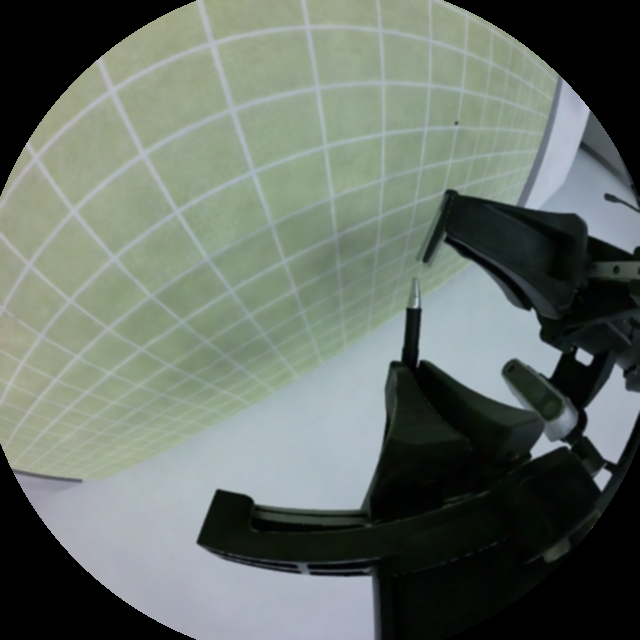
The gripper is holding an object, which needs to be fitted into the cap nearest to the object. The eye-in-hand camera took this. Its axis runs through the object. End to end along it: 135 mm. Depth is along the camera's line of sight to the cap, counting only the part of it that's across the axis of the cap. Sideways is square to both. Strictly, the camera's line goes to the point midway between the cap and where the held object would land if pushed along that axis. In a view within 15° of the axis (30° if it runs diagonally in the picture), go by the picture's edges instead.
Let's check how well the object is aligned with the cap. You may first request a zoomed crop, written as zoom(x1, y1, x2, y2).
zoom(370, 240, 470, 340)
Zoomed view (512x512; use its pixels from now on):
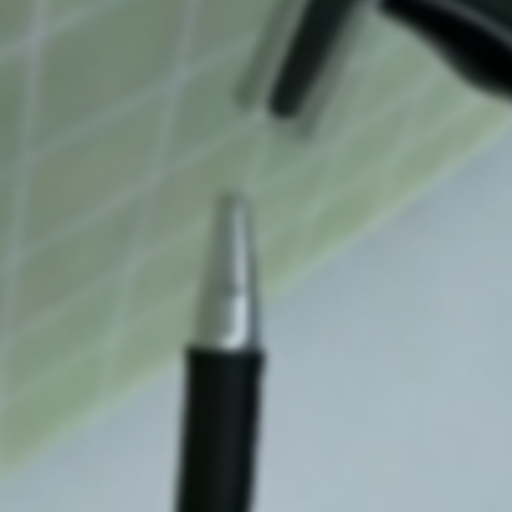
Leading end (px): (231, 192)
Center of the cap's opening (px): (269, 123)
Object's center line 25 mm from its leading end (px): (218, 442)
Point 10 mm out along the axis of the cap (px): (226, 212)
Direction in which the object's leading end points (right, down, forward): [0.02, -0.99, -0.14]
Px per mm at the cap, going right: 10.0
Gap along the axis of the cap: 8 mm
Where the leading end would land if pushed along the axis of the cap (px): (265, 121)
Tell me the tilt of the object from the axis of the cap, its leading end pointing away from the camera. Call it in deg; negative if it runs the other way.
1
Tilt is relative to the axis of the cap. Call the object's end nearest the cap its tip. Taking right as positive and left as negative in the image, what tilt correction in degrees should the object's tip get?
25°
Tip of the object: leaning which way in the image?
Left
